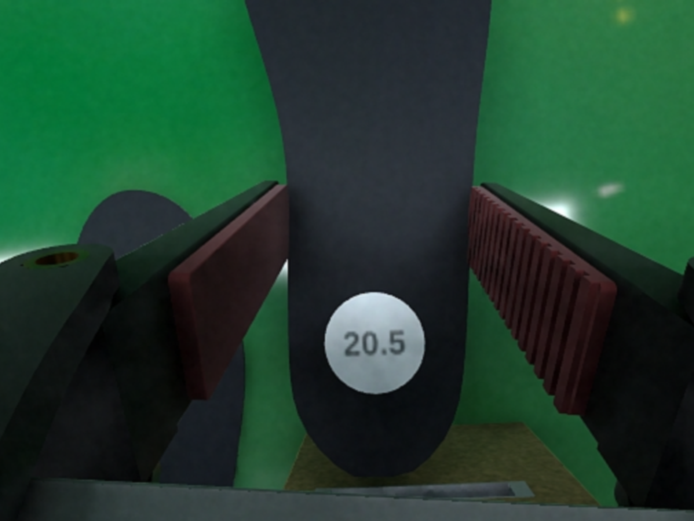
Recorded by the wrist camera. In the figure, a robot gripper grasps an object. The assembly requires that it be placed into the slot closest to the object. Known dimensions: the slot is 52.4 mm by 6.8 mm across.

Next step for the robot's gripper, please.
Move the object 10.9 mm to the right and 4.4 mm toward the viewer. Then guide it straight in.
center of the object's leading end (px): [381, 473]
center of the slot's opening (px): [419, 492]
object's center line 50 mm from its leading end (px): [369, 309]
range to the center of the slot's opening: 13.7 cm
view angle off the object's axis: 62 degrees
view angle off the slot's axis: 61 degrees
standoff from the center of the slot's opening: 3.6 mm
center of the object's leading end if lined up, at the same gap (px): [418, 479]
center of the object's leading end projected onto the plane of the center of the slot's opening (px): [382, 485]
